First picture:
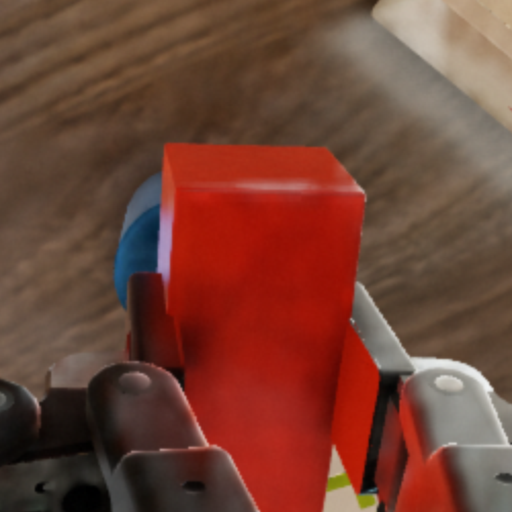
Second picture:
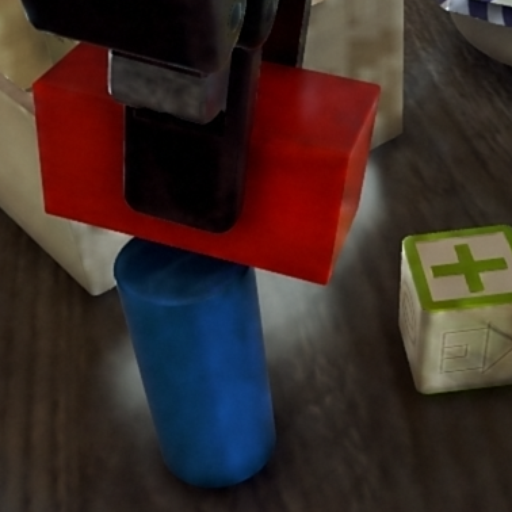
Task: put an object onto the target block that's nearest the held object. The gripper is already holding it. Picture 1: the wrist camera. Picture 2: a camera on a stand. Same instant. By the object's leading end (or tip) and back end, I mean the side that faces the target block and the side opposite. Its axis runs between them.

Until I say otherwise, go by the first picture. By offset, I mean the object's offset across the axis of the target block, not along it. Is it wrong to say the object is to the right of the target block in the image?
No
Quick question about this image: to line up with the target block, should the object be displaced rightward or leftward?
It should be displaced leftward.
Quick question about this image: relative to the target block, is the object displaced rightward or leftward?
It's displaced rightward.
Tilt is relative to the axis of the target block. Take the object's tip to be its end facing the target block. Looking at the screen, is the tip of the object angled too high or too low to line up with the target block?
Too high
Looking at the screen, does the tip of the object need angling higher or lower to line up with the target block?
Lower
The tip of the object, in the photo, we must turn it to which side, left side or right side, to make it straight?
right
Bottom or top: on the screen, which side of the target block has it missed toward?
bottom
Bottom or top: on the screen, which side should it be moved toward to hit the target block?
top
